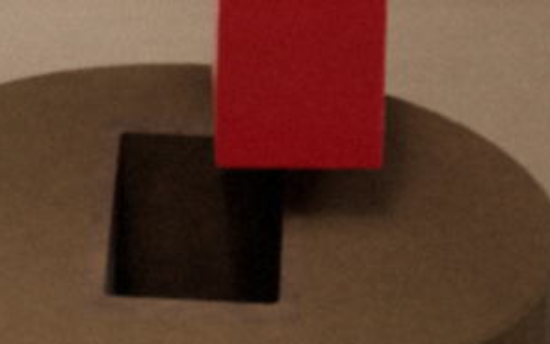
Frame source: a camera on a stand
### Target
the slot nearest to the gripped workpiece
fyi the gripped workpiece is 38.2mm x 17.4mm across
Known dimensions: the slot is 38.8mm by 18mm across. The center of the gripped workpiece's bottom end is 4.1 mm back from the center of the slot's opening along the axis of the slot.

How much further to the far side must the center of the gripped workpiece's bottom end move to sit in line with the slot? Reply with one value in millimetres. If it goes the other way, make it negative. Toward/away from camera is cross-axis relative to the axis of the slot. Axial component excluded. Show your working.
Lower end at (294, 113), slot at (197, 215)
Gap along the axis ≈ 4.1 mm
Pushed straight in, it lands at (292, 148)
Its miss has a component of 71.8 px to the far side
Scale that way ≈ 4.14 px/mm
Offset = 71.8 / 4.14 = 17.3 mm
Answer: -17.3
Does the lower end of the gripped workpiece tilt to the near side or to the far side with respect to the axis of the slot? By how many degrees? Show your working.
Lower end at (294, 113)
10 mm back along its center line: (296, 24)
If it were straight, that would be at (298, 28)
The difference has a component of 5.1 px to the far side
At about 3.91 px/mm, that's 5.1 / 3.91 = 1.3 mm
Its back end leans asin(1.3 / 10) = 7° that way, so its lower end points to the near side
Answer: near side, 7 deg
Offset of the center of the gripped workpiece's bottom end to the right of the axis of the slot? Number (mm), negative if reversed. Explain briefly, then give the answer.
Lower end at (294, 113), slot at (197, 215)
Gap along the axis ≈ 4.1 mm
Pushed straight in, it lands at (292, 148)
Its miss has a component of 91.2 px right
Scale that way ≈ 9.41 px/mm
Offset = 91.2 / 9.41 = 9.7 mm
Answer: 9.7
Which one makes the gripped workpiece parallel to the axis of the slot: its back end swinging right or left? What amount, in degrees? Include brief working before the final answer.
Lower end at (294, 113)
10 mm back along its center line: (296, 24)
If it were straight, that would be at (298, 28)
The difference has a component of 2.7 px left
At about 9.39 px/mm, that's 2.7 / 9.39 = 0.3 mm
Its back end leans asin(0.3 / 10) = 2° that way, so its lower end points right
Answer: right, 2 deg
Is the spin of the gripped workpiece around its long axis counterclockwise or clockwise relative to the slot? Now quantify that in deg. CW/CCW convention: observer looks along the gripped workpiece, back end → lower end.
counterclockwise, 2 deg
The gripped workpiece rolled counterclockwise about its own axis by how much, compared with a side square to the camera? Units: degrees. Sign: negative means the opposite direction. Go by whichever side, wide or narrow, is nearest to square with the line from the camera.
2
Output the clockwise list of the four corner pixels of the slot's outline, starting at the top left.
(120, 131), (286, 139), (279, 304), (102, 295)
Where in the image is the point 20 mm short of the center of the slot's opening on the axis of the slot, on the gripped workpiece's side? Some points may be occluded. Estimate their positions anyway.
(205, 42)
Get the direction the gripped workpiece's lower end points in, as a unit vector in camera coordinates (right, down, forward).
[0.00, 0.93, 0.36]
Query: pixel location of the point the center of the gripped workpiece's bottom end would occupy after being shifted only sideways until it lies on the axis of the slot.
(199, 180)
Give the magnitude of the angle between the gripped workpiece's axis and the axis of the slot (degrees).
8 deg
